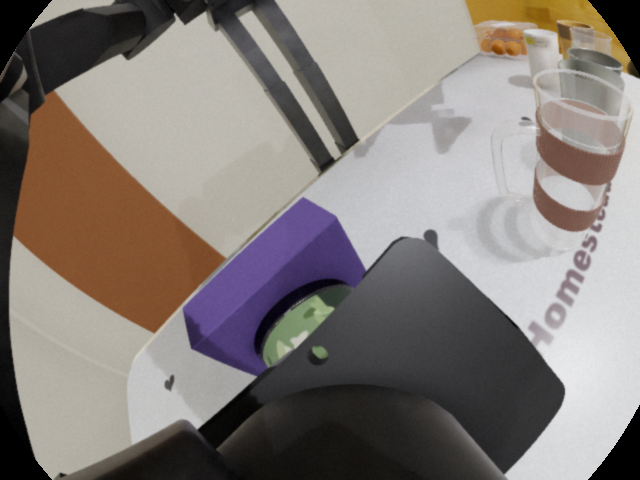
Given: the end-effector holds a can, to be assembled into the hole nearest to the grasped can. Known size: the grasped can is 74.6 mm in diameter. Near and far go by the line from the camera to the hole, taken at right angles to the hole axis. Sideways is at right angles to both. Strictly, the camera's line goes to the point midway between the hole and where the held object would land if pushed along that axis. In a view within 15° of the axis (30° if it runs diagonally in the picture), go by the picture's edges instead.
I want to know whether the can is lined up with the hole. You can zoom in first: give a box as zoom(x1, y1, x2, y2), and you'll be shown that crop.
zoom(210, 210, 390, 390)
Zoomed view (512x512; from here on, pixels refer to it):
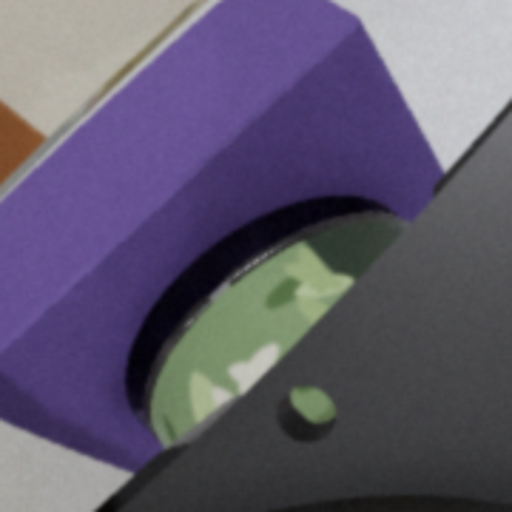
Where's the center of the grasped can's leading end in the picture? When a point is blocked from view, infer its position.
(295, 345)
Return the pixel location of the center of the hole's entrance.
(281, 335)
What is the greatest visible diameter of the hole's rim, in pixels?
331 px
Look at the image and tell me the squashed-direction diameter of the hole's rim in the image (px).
189 px
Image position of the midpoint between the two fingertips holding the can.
(407, 459)
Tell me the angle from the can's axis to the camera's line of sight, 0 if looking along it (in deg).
61°
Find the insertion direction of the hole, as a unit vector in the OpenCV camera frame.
[-0.54, -0.41, 0.74]
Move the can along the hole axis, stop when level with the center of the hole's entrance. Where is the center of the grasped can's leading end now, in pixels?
(285, 333)
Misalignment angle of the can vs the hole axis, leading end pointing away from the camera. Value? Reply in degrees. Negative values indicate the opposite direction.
-4
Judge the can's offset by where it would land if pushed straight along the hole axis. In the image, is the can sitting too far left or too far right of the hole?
Right
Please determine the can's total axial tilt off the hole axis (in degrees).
4°
